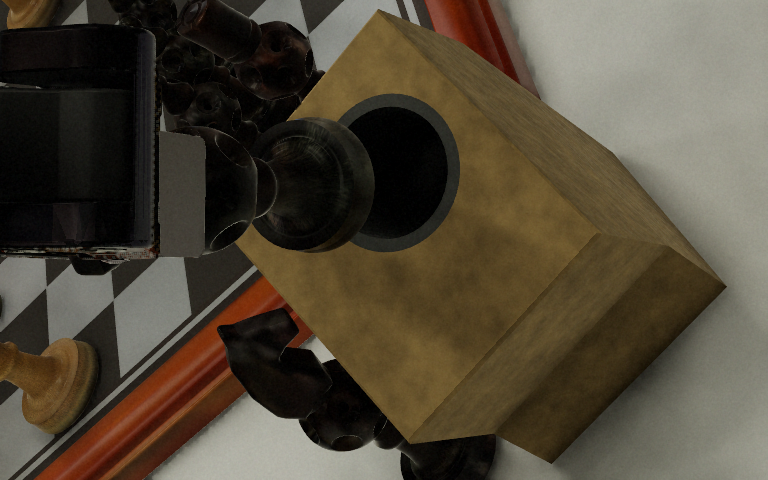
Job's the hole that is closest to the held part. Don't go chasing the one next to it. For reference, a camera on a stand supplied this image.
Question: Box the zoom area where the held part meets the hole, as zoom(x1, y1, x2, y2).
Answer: zoom(170, 50, 520, 400)
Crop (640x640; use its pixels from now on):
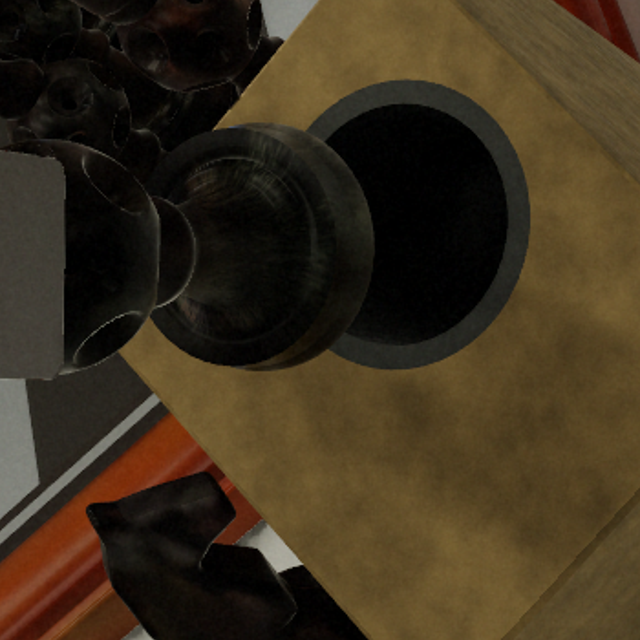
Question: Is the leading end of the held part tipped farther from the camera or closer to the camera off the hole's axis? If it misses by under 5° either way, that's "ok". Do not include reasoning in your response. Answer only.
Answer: ok
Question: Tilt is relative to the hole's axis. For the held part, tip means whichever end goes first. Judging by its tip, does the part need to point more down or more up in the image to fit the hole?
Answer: down
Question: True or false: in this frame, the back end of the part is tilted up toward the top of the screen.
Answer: False
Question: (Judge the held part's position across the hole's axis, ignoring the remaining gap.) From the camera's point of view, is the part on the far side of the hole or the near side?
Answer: The far side
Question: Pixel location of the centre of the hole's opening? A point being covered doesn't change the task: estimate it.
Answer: (397, 224)
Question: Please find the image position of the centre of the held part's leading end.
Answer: (267, 247)
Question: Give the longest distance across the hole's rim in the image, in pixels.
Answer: 243 px
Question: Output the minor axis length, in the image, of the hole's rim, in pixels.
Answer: 214 px
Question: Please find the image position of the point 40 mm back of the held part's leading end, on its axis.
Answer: (88, 248)
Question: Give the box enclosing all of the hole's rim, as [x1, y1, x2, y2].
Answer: [291, 104, 507, 345]
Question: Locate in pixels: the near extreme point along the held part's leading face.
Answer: (376, 268)
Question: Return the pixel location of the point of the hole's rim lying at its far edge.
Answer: (293, 204)
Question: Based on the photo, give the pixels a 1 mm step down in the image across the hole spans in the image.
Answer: 7.7
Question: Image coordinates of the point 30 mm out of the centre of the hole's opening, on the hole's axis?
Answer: (284, 200)
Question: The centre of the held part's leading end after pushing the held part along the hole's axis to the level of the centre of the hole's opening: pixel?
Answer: (375, 266)
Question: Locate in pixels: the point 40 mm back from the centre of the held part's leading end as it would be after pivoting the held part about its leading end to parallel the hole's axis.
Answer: (86, 214)
